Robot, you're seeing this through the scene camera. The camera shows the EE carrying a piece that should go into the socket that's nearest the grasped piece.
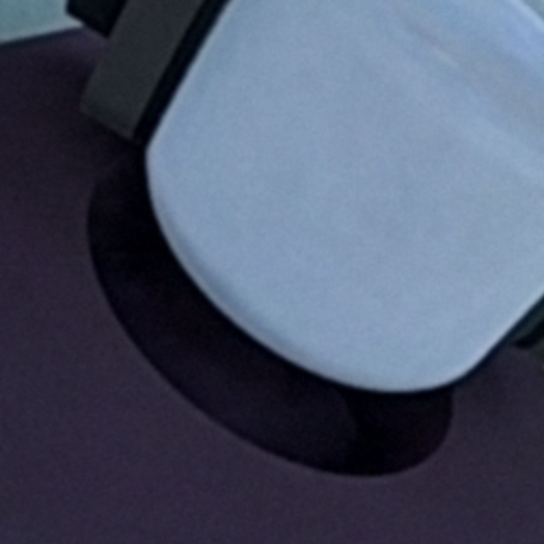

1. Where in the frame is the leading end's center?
(321, 232)
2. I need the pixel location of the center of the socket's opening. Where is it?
(282, 293)
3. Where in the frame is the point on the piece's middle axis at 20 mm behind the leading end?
(449, 71)
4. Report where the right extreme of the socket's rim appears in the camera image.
(452, 424)
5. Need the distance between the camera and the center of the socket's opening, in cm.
7.9 cm
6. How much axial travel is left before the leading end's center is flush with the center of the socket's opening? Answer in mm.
3.6 mm
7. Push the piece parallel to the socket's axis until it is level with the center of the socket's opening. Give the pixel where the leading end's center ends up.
(300, 259)
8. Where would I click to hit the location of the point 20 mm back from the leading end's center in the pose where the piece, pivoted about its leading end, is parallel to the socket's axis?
(456, 70)
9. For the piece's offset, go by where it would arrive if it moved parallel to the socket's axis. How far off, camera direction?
6.9 mm too far from the camera.
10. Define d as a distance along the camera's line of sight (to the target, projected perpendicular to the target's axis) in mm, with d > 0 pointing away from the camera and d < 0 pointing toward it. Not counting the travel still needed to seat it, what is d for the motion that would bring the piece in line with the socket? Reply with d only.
-6.9
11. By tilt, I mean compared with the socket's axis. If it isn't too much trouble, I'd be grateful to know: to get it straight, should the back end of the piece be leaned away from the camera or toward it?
Away
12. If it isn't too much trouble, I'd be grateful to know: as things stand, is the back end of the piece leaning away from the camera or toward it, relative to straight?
Toward
